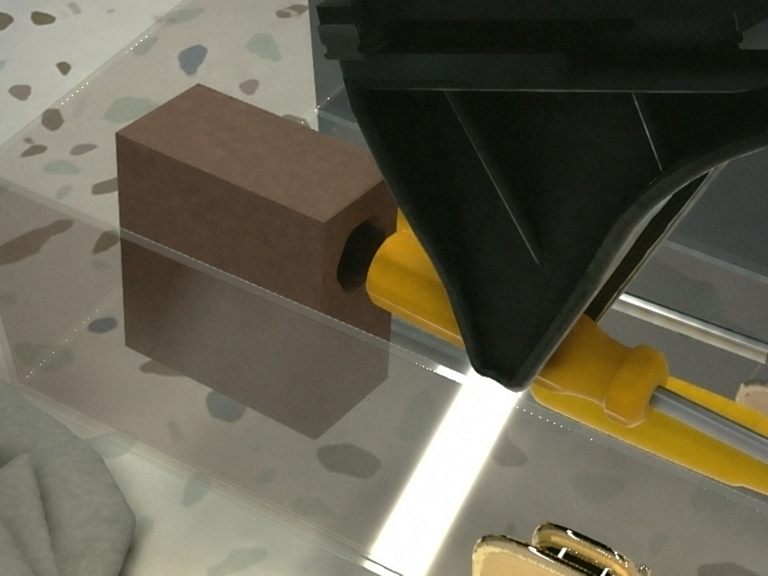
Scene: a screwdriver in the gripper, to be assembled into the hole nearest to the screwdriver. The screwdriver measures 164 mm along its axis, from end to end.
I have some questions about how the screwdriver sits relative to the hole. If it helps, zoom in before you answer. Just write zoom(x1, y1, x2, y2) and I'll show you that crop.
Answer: zoom(240, 40, 680, 480)
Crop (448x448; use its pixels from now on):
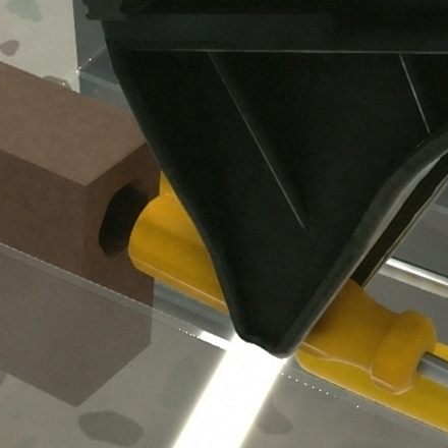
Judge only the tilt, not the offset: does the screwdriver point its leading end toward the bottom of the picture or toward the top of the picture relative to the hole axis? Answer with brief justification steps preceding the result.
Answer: Leading end at (147, 227)
50 mm back along its center line: (345, 324)
If it were straight, that would be at (347, 314)
The difference has a component of 9.6 px toward the bottom of the picture
At about 4.86 px/mm, that's 9.6 / 4.86 = 2.0 mm
Its tail end leans asin(2.0 / 50) = 2° that way, so its leading end points toward the top of the picture
Final answer: Up
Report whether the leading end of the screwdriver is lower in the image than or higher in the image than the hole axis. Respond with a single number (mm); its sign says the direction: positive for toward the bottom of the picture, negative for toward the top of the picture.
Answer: -0.2
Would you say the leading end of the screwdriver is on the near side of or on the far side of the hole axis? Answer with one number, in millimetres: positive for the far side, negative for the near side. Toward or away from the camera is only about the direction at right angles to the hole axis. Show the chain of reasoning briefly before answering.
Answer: Leading end at (147, 227), hole at (123, 218)
Gap along the axis ≈ 8.2 mm
Pushed straight in, it lands at (116, 214)
Its miss has a component of 7.6 px to the near side
Scale that way ≈ 2.09 px/mm
Offset = 7.6 / 2.09 = 3.6 mm
Final answer: -3.6
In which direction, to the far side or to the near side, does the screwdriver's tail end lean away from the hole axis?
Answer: Far side
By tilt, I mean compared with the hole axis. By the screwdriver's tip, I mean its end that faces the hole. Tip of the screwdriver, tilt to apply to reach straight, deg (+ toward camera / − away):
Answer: -2°
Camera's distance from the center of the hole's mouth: 40.9 cm
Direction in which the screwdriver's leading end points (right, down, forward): [-0.82, -0.40, 0.41]
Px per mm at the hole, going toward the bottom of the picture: 4.5
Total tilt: 3 degrees
